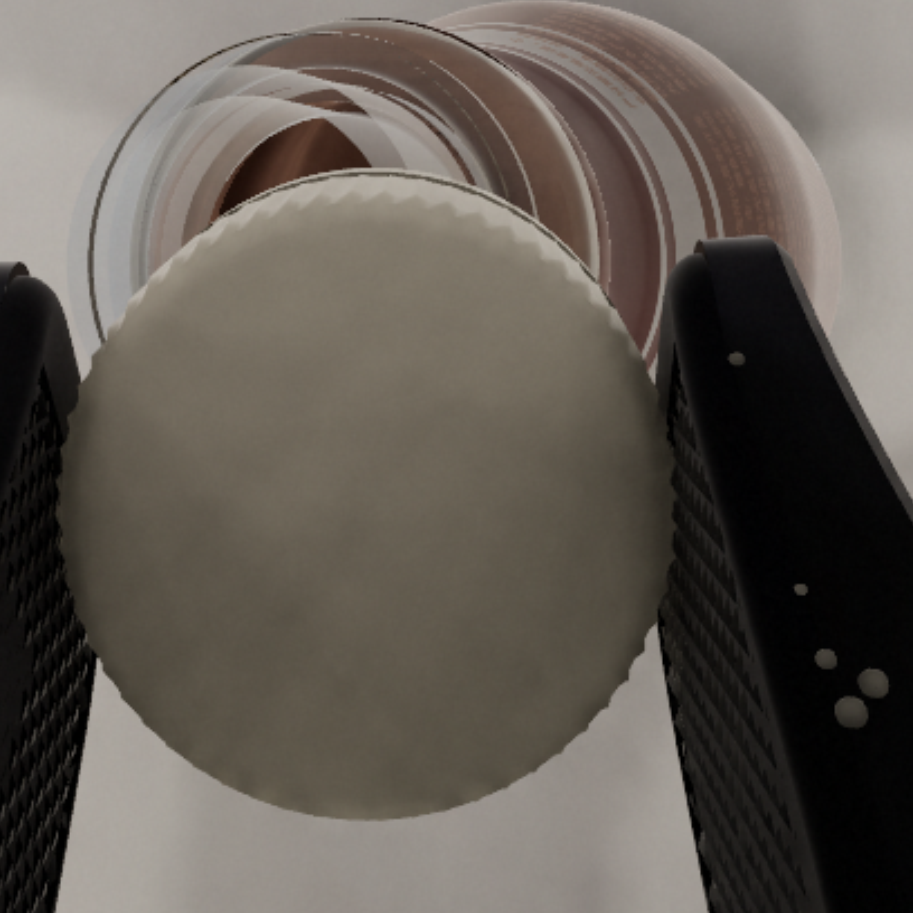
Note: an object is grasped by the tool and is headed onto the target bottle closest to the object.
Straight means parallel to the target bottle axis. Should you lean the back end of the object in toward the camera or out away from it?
away
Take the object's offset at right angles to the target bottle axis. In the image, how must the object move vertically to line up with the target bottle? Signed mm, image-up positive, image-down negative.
+12.1 mm
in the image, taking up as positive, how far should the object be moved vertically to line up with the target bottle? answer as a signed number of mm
+12.1 mm
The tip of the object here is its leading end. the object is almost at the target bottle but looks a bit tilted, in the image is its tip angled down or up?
its tip is angled up.
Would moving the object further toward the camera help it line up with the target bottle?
No
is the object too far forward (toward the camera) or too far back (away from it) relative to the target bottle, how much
too far forward, 10.5 mm
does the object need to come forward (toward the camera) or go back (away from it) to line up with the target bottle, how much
back, 10.5 mm
